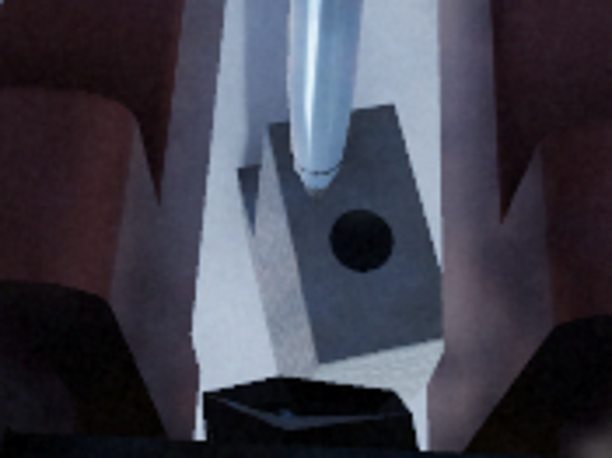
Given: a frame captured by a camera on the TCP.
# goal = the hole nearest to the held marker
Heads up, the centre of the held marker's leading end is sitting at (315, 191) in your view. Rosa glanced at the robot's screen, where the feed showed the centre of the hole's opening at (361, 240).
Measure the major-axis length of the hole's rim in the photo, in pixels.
66 px
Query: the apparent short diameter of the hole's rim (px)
61 px
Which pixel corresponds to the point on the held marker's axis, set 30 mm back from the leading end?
(323, 62)
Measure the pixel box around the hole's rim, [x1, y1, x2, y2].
[329, 208, 394, 272]
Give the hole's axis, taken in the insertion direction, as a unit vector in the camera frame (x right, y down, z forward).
[-0.09, 0.52, 0.85]
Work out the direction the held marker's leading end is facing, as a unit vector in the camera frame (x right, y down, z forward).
[-0.04, 0.68, 0.74]
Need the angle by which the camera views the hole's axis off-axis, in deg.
20°
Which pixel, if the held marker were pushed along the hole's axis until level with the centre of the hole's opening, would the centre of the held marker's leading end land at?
(309, 217)
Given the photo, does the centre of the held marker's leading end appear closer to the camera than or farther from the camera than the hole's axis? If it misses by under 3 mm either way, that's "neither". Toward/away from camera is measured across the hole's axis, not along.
neither
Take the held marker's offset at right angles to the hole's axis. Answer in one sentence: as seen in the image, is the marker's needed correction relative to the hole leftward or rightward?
Its needed correction is rightward.
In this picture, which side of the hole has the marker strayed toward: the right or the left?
It has strayed toward the left.
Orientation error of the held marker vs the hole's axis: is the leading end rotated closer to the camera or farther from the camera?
Closer
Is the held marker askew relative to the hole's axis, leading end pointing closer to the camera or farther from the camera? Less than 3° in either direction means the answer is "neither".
Closer
